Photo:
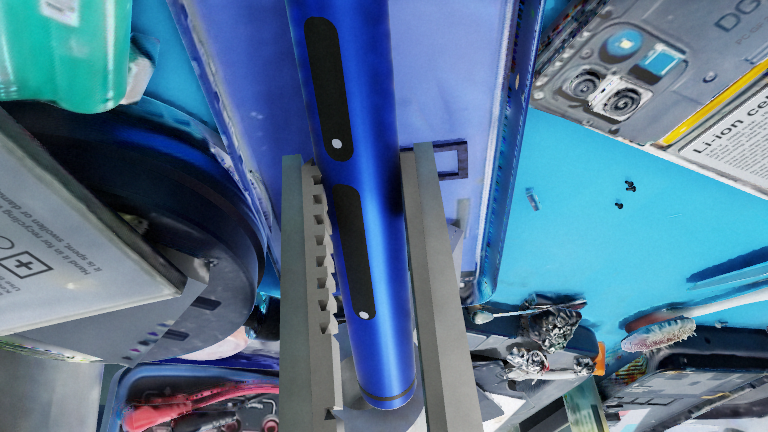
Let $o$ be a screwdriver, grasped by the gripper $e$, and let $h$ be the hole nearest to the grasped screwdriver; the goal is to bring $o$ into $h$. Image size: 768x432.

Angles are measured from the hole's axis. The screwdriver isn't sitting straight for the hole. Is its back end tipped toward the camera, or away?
Away

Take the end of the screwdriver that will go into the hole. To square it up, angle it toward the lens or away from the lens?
Away from the lens

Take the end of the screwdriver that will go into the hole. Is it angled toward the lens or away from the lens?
Toward the lens

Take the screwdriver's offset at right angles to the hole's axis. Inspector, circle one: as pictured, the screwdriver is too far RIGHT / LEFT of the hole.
Right

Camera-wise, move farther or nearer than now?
Farther

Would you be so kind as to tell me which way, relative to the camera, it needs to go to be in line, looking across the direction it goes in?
Away from the camera

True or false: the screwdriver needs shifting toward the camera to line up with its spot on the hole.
False
